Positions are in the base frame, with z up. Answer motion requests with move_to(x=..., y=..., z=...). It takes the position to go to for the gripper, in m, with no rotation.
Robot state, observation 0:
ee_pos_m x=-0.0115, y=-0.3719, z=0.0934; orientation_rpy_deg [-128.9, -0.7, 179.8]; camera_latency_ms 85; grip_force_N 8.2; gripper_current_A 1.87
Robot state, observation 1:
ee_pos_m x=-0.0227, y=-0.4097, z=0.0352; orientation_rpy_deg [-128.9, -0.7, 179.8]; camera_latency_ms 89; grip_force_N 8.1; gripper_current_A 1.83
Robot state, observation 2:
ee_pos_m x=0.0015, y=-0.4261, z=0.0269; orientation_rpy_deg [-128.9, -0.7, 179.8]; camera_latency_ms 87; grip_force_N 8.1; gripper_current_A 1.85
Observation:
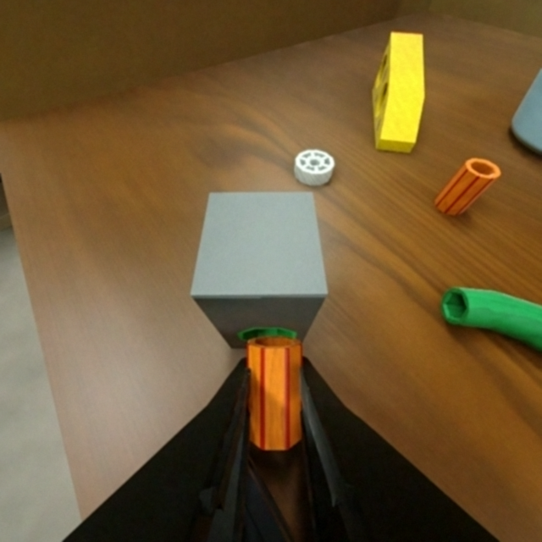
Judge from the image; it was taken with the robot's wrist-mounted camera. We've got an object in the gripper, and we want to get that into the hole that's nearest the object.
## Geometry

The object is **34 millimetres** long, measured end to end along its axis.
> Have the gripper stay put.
move_to(x=0.0015, y=-0.4261, z=0.0269)
